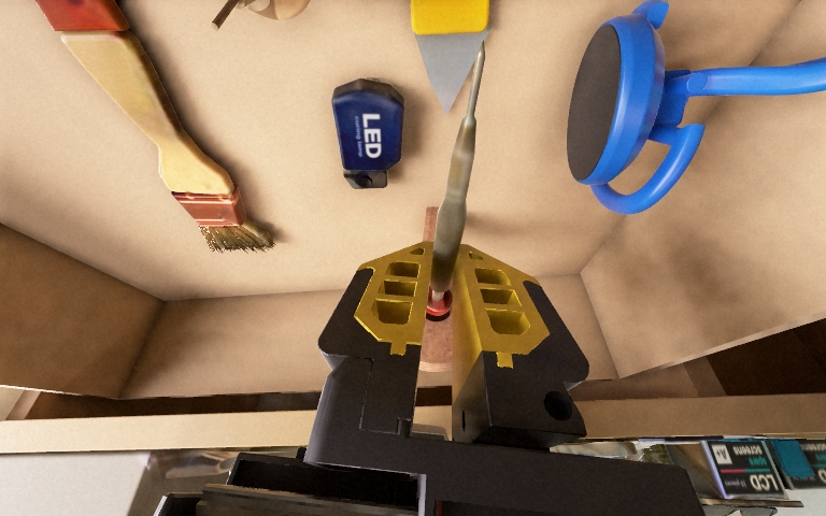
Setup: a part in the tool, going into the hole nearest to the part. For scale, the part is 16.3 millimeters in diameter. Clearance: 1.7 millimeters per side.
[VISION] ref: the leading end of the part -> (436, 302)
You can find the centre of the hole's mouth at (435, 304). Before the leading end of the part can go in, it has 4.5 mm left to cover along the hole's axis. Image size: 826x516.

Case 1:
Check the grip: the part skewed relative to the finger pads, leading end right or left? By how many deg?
0°
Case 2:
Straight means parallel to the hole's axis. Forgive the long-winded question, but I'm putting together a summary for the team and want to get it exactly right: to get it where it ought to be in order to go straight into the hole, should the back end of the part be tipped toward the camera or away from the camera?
Toward
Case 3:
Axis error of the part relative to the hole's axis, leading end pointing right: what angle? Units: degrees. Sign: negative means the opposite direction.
+1
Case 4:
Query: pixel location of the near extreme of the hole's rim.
(432, 321)
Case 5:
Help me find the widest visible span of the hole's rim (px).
36 px
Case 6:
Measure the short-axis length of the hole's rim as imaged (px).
33 px
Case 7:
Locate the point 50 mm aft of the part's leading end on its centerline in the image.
(446, 247)
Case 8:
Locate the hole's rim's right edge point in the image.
(453, 308)
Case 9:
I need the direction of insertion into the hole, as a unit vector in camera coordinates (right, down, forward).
[-0.01, 0.53, 0.85]
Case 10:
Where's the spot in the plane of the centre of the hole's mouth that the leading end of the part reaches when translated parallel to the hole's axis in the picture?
(435, 305)
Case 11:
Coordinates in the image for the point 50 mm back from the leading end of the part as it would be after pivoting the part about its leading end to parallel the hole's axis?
(446, 252)
